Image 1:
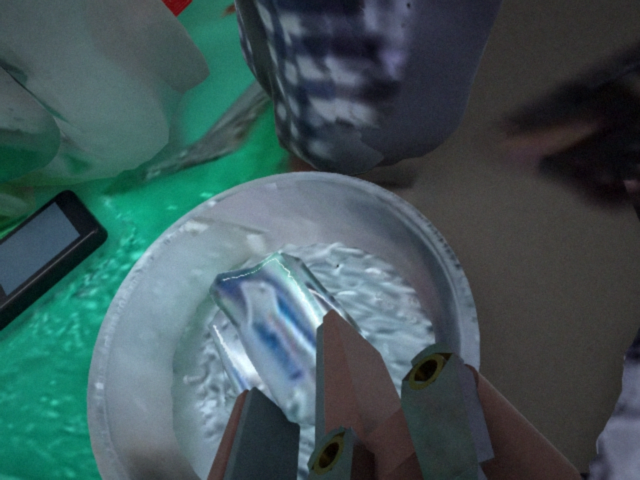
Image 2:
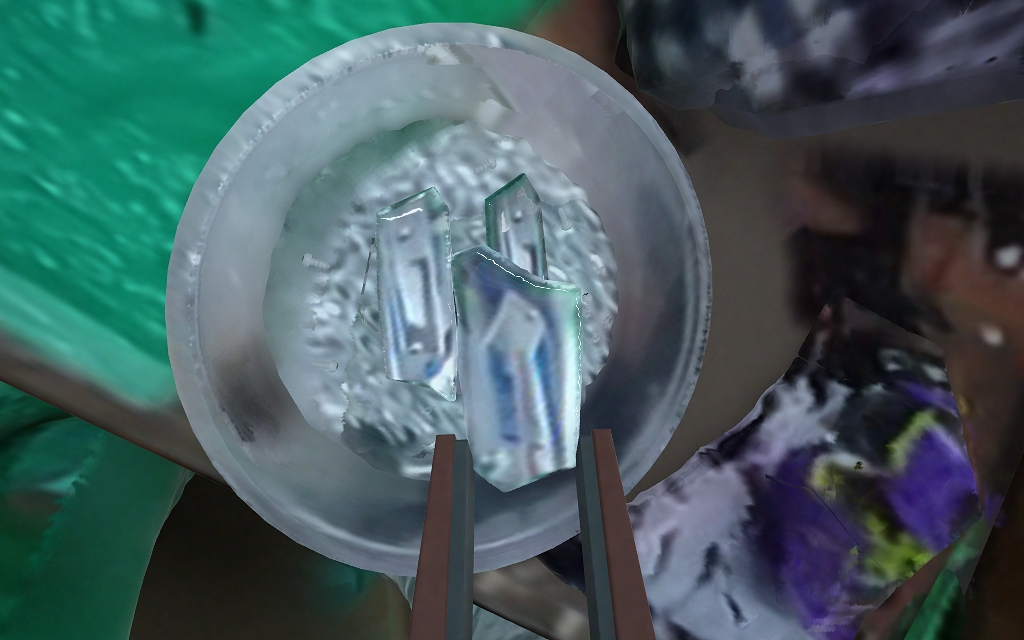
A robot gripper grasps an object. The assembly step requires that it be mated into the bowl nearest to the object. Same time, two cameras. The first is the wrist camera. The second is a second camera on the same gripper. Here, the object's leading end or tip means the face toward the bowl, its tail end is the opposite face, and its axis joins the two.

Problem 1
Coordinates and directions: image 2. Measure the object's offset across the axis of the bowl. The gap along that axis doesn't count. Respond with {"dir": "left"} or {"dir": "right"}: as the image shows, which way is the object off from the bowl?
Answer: {"dir": "right"}
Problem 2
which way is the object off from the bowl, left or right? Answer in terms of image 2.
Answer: right
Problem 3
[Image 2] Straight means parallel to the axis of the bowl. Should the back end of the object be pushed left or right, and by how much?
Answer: Right, 17°
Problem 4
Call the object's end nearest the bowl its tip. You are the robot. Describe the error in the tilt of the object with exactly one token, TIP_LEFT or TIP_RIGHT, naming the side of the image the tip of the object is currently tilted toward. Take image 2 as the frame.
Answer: TIP_RIGHT
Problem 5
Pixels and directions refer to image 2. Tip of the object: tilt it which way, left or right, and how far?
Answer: 17° to the left
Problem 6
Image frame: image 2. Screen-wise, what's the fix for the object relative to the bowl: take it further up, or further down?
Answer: Take it further up on the screen.
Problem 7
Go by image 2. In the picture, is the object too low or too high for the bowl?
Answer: It's too low in the picture.
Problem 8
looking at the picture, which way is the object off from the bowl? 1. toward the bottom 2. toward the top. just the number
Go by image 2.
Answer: 1
